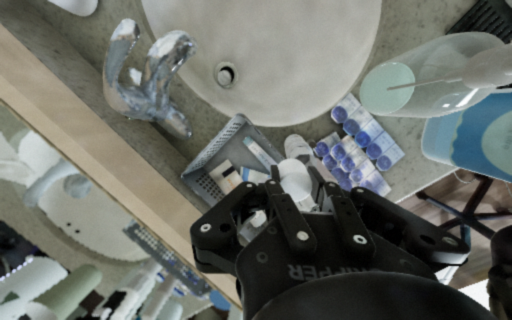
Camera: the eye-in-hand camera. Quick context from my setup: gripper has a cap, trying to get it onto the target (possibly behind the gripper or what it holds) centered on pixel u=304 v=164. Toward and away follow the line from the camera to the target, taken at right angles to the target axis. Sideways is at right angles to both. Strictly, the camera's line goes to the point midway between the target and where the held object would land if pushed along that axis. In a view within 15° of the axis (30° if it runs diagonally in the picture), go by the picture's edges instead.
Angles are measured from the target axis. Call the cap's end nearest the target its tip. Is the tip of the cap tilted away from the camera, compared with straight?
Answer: No
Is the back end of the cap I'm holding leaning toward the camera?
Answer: No.
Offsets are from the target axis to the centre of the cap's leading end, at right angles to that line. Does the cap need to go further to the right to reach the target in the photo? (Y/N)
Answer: Y
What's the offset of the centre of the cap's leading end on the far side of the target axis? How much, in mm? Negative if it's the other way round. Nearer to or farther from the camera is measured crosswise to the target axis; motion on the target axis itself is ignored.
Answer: 2
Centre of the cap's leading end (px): [290, 172]
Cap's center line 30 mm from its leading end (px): [294, 185]
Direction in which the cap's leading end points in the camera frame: [0.07, -0.36, 0.93]
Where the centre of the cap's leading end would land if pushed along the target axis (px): [289, 170]
